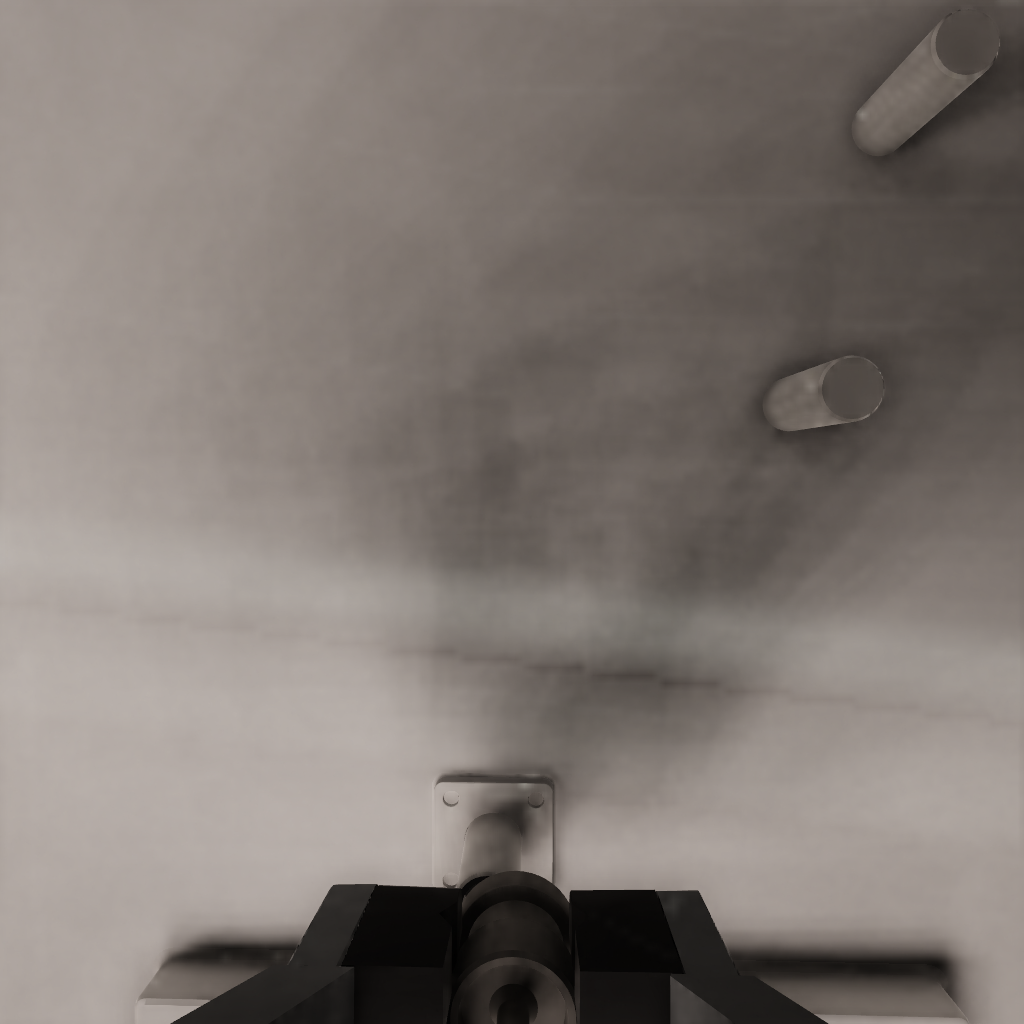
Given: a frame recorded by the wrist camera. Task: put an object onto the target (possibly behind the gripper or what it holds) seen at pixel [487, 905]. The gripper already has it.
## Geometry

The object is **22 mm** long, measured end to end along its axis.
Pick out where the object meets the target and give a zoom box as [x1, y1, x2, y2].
[390, 794, 620, 1024]
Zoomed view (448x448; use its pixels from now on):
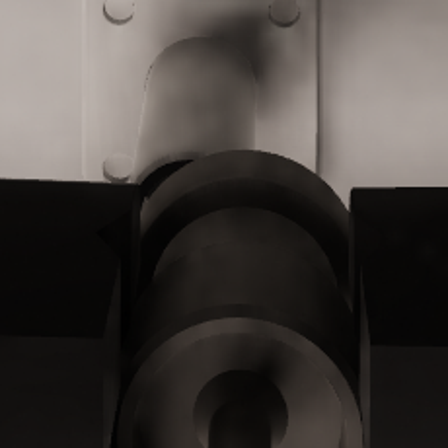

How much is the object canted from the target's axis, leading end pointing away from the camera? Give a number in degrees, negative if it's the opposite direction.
+3

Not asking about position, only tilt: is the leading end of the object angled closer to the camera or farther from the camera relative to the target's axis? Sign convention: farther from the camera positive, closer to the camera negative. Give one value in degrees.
+3

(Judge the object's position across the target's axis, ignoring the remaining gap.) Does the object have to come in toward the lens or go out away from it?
in

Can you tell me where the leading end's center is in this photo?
(245, 262)

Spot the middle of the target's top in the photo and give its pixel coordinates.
(189, 218)

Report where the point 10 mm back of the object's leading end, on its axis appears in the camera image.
(241, 372)

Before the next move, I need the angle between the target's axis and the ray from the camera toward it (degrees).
34

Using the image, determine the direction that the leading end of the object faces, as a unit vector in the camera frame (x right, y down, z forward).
[0.03, 0.00, 1.00]

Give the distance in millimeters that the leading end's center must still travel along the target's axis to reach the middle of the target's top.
1.3 mm

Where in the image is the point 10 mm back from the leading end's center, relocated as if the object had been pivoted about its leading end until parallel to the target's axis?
(242, 382)
